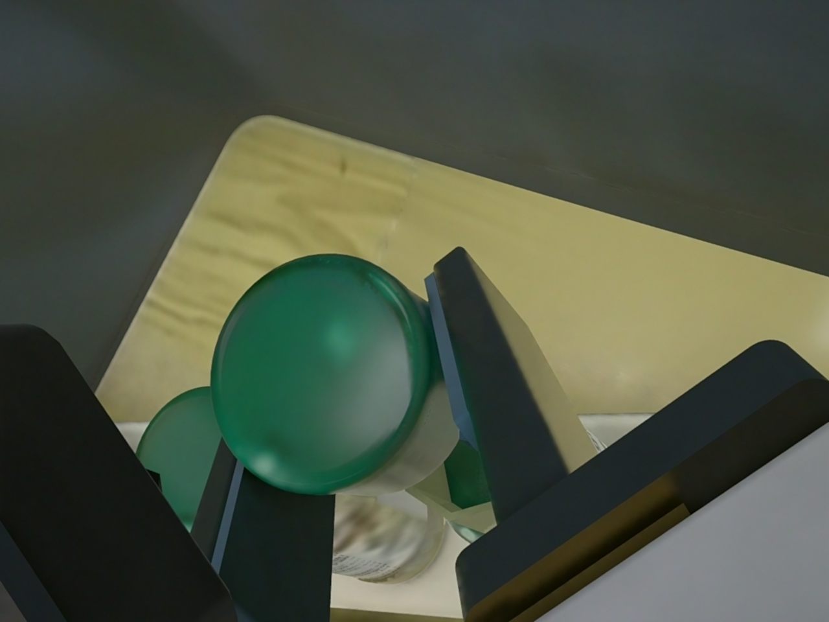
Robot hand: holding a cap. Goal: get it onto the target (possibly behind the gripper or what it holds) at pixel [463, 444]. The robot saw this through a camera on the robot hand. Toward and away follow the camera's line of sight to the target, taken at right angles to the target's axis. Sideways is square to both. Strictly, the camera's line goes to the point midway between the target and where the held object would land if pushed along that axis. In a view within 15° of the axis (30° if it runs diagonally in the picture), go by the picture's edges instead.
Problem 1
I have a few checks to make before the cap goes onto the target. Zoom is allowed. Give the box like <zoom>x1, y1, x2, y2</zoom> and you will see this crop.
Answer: <zoom>180, 190, 560, 570</zoom>
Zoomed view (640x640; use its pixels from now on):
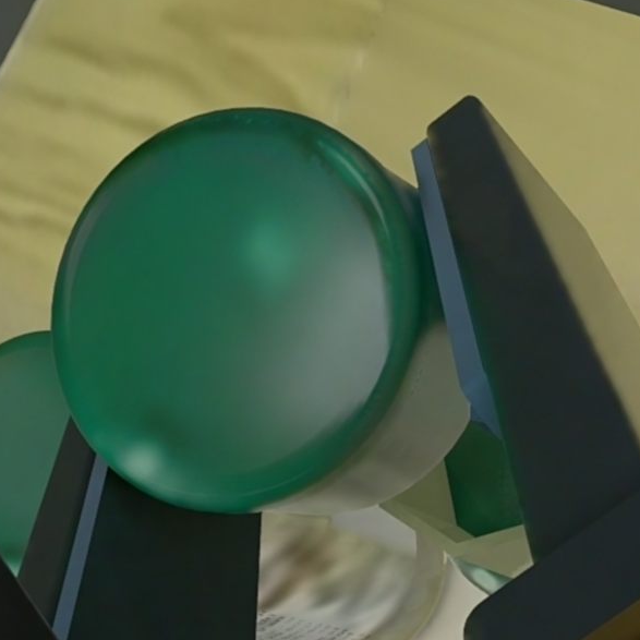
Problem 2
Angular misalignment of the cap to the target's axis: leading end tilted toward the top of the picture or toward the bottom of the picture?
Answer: Up
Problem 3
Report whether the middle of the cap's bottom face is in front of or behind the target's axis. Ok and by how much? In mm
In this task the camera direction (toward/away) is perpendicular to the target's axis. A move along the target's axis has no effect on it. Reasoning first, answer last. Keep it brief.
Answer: Leading end at [326, 337], target at [476, 427]
Gap along the axis ≈ 29.2 mm
Pushed straight on, it lands at [445, 403]
Its miss has a component of 39.0 px away from the viewer
Scale that way ≈ 7.93 px/mm
Offset = 39.0 / 7.93 = 4.9 mm
=> Behind, 4.9 mm
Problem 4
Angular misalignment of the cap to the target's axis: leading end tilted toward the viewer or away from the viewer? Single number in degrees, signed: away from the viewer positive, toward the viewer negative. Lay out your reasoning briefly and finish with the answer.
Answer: Leading end at [326, 337]
20 mm back along its center line: [235, 306]
If it were straight, that would be at [220, 278]
The difference has a component of 25.3 px toward the viewer
At about 9.29 px/mm, that's 25.3 / 9.29 = 2.7 mm
Its tail end leans asin(2.7 / 20) = 8° that way, so its leading end points away from the viewer
=> 8
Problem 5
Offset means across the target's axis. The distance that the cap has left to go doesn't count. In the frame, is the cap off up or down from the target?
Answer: up
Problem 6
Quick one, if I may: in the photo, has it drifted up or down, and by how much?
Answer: Up, 0.7 mm
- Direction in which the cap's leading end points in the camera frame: [0.35, 0.21, 0.91]
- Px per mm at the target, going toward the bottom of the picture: 8.9
